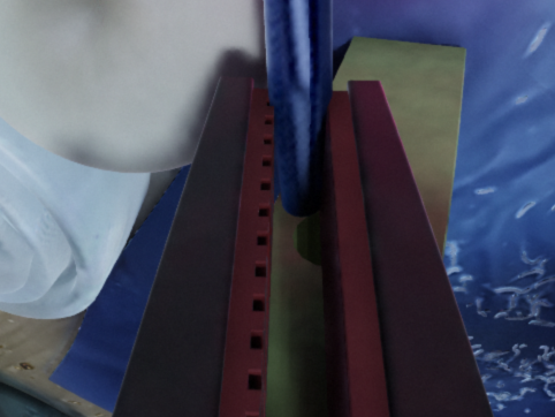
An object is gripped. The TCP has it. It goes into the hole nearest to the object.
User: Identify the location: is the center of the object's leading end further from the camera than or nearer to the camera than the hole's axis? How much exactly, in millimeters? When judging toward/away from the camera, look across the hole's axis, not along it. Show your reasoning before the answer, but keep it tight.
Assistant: Leading end at (302, 208), hole at (334, 237)
Gap along the axis ≈ 8.7 mm
Pushed straight in, it lands at (303, 247)
Its miss has a component of 10.1 px nearer to the camera
Scale that way ≈ 4.38 px/mm
Offset = 10.1 / 4.38 = 2.3 mm
Answer: 2.3 mm nearer
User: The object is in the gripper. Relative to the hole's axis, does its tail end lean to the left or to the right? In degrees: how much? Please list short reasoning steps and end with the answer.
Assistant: Leading end at (302, 208)
30 mm back along its center line: (298, 24)
If it were straight, that would be at (301, 29)
The difference has a component of 3.1 px to the left
At about 7.93 px/mm, that's 3.1 / 7.93 = 0.4 mm
Its tail end leans asin(0.4 / 30) = 1° that way, so its leading end points to the right
Answer: 1° left
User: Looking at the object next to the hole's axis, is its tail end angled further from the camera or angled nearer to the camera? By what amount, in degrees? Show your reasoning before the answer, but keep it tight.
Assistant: If it were straight, the object would be seen about 47° from end-on
It's seen about 50° from end-on
Its tail end leans 50 - 47 = 3° further from the camera, so its leading end points nearer to the camera
Answer: 3° further
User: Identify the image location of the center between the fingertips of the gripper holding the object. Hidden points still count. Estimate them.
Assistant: (298, 158)
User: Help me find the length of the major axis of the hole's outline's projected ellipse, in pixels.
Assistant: 82
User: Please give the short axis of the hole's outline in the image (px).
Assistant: 57
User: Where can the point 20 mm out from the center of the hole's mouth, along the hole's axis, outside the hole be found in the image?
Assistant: (337, 139)
